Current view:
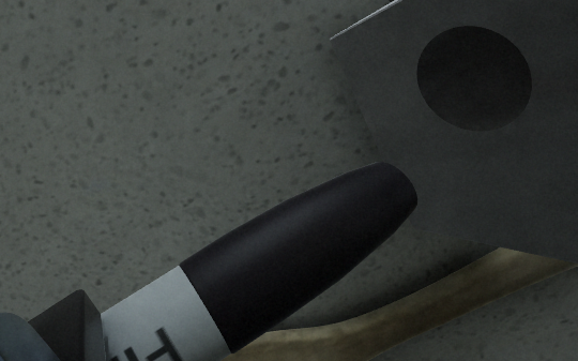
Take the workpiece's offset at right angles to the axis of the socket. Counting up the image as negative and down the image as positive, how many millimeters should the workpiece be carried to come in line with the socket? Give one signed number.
-10.7 mm
